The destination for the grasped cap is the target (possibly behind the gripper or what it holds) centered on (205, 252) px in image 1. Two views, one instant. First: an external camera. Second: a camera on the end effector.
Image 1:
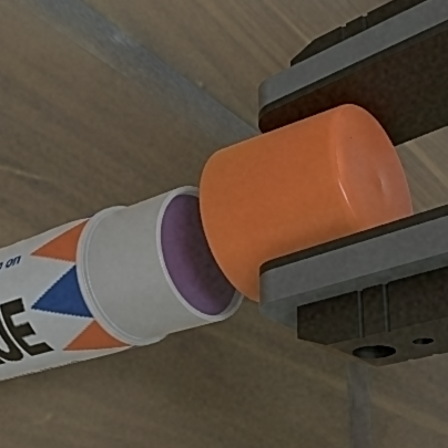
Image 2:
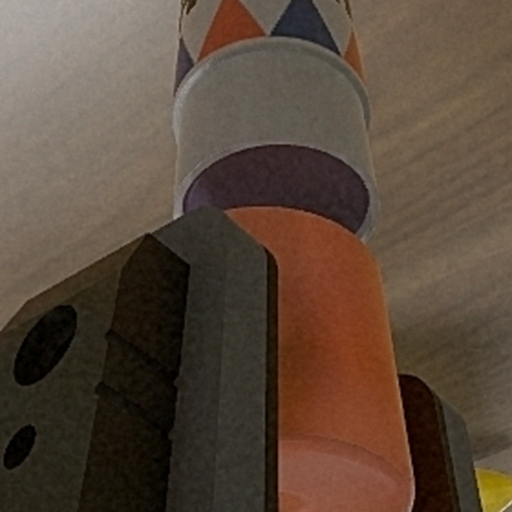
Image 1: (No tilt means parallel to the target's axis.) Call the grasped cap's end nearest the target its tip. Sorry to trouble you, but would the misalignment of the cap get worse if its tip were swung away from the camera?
No
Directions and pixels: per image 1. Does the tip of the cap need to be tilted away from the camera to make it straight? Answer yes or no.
yes
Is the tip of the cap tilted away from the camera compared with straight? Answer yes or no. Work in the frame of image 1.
no
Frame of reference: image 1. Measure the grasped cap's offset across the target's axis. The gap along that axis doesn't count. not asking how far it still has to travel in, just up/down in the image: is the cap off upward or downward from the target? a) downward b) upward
b
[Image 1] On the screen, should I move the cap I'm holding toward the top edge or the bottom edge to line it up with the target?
bottom
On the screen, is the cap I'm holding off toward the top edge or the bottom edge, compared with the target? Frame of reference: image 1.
top
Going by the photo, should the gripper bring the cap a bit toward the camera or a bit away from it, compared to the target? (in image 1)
A bit away from the camera, 1.2 mm.
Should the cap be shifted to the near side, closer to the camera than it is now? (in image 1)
No
